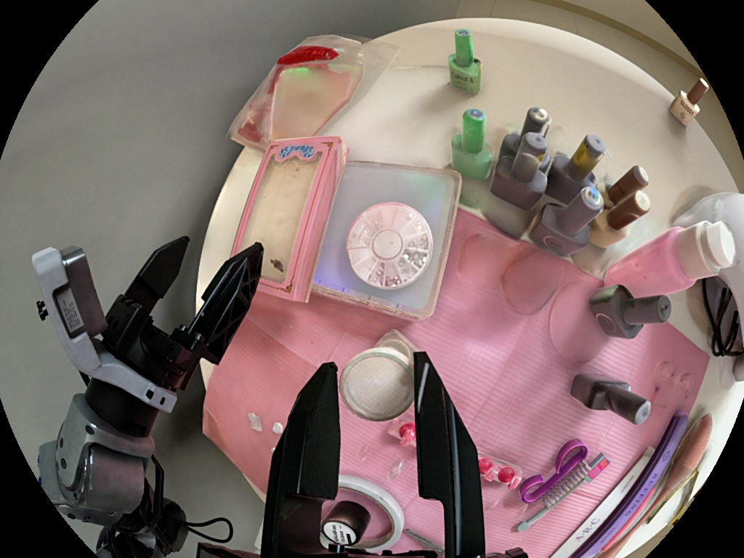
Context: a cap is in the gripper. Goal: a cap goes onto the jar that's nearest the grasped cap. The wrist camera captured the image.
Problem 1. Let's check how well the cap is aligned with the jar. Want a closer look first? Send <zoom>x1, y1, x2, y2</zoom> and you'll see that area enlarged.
<zoom>310, 300, 470, 460</zoom>
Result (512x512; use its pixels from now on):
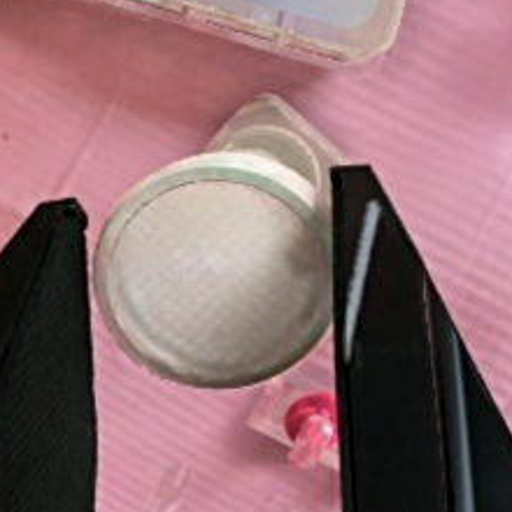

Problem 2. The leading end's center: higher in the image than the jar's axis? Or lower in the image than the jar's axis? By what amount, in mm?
higher, 1.5 mm

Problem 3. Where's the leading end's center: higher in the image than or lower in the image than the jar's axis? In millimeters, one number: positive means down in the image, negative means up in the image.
-1.5

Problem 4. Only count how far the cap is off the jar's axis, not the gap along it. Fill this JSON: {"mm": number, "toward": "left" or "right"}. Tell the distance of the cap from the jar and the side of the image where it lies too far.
{"mm": 12.6, "toward": "right"}

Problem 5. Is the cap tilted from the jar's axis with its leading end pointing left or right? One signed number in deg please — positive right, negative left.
-5.2
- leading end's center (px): (223, 267)
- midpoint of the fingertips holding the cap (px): (211, 195)
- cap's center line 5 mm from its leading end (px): (217, 279)
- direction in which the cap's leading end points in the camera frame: [0.19, 0.09, 0.98]
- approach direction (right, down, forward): [0.28, 0.13, 0.95]

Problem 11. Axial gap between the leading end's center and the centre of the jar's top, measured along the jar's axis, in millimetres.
Can't tell exactly when looking along the axis: probably 63 to 83 mm. A side view would settle it.
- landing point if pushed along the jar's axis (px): (315, 178)
